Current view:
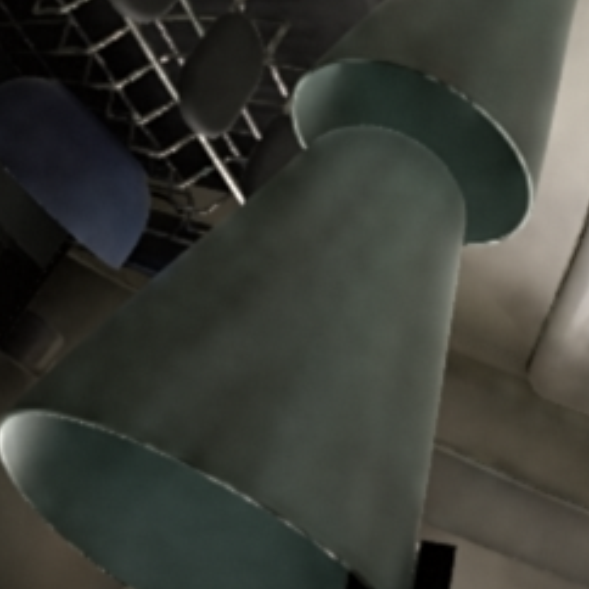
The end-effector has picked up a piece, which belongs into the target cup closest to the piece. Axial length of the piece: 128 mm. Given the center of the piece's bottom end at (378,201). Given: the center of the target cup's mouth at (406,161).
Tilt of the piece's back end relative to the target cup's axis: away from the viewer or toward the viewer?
Toward
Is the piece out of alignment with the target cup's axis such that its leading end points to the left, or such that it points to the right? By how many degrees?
Left, 1.2°
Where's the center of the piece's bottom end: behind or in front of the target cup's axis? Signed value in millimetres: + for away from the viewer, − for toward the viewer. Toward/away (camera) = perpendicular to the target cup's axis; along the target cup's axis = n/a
0
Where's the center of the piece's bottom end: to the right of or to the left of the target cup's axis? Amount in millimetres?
Left, 1 mm
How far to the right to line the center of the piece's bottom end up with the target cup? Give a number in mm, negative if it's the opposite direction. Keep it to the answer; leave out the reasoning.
1
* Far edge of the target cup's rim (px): (374,215)
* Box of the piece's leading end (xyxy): [297, 123, 464, 270]
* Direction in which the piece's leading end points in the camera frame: [0.34, -0.56, 0.75]
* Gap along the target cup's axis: 19 mm
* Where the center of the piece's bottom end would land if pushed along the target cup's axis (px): (404,158)
